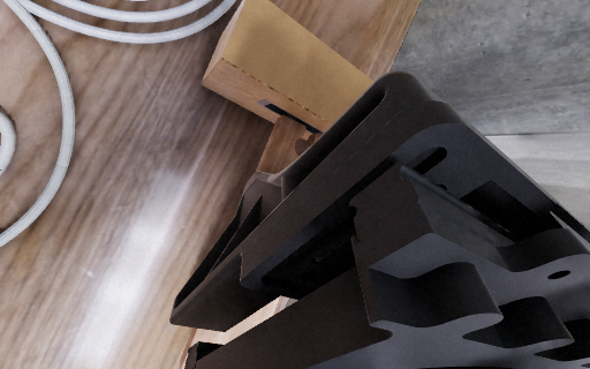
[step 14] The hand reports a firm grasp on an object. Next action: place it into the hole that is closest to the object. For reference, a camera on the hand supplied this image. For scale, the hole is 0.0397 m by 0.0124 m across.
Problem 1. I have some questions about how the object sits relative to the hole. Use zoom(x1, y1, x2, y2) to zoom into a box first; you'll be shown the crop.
zoom(220, 50, 390, 220)
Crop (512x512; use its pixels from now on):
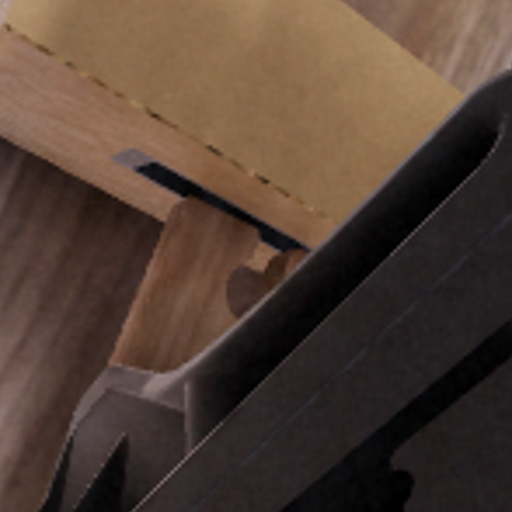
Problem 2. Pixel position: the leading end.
(268, 241)
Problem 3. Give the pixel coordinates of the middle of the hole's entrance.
(229, 213)
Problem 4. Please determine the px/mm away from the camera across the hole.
1.3
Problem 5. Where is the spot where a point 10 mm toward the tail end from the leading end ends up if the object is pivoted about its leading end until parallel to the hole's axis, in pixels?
(249, 287)
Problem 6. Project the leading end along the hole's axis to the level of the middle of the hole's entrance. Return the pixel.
(271, 231)
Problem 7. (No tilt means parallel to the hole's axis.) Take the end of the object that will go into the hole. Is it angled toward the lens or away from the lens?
Away from the lens
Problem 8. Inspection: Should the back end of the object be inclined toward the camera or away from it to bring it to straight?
The back end should be inclined 2° away from the camera.
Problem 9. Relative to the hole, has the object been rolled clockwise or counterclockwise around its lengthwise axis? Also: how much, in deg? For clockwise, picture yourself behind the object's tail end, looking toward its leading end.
counterclockwise, 8°
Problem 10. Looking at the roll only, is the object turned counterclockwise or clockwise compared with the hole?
counterclockwise
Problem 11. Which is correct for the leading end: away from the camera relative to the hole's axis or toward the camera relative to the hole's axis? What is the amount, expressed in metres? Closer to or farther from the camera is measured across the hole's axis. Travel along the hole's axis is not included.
Can't tell exactly from this view: somewhere between 0.0010 m toward and 0.0110 m away. I'd look again from closer, or from another side.
